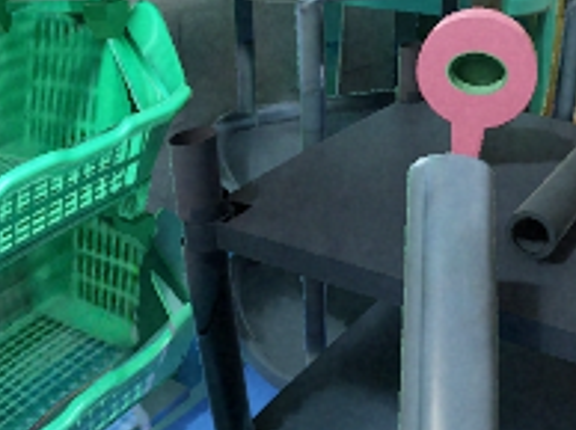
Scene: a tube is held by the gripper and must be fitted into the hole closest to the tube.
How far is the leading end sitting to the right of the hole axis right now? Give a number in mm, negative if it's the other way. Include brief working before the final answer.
Leading end at x=450, y=172, hole at x=477, y=73
Gap along the axis ≈ 169.2 mm
Pushed straight in, it lands at x=477, y=68
Its miss has a component of 0.5 px right
Scale that way ≈ 1.65 px/mm
Offset = 0.5 / 1.65 = 0.3 mm
=> 0.3

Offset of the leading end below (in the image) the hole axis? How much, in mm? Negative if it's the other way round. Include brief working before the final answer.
Leading end at x=450, y=172, hole at x=477, y=73
Gap along the axis ≈ 169.2 mm
Pushed straight in, it lands at x=477, y=68
Its miss has a component of 4.8 px toward the top of the picture
Scale that way ≈ 1.56 px/mm
Offset = 4.8 / 1.56 = 3.1 mm
=> -3.1

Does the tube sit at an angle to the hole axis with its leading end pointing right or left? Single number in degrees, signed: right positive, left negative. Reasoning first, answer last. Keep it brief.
Leading end at x=450, y=172
50 mm back along its center line: x=450, y=283
If it were straight, that would be at x=436, y=229
The difference has a component of 13.7 px right
At about 2.89 px/mm, that's 13.7 / 2.89 = 4.7 mm
Its tail end leans asin(4.7 / 50) = 5° that way, so its leading end points left
=> -5

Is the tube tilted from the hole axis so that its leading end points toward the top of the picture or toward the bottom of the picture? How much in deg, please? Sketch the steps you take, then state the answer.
Leading end at x=450, y=172
50 mm back along its center line: x=450, y=283
If it were straight, that would be at x=436, y=229
The difference has a component of 62.0 px toward the bottom of the picture
At about 2.52 px/mm, that's 62.0 / 2.52 = 24.6 mm
Its tail end leans asin(24.6 / 50) = 29° that way, so its leading end points toward the top of the picture
=> up, 29°

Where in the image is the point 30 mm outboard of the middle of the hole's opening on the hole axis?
x=473, y=86

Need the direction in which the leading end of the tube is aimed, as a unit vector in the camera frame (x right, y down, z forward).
[0.03, -0.91, 0.41]

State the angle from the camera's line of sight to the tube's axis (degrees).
52°
